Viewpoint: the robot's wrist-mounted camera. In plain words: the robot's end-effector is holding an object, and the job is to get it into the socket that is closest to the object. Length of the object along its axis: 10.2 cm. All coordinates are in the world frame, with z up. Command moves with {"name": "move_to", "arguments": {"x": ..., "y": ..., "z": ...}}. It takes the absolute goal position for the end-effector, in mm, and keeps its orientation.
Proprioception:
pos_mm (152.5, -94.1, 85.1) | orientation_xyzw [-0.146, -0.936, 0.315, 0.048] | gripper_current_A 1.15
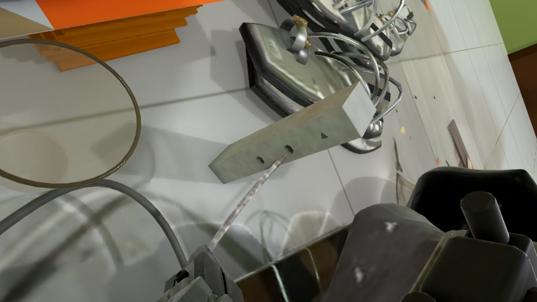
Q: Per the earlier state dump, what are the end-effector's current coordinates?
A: (152.5, -94.1, 85.1)
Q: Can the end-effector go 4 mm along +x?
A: {"name": "move_to", "arguments": {"x": 156.5, "y": -94.1, "z": 85.1}}
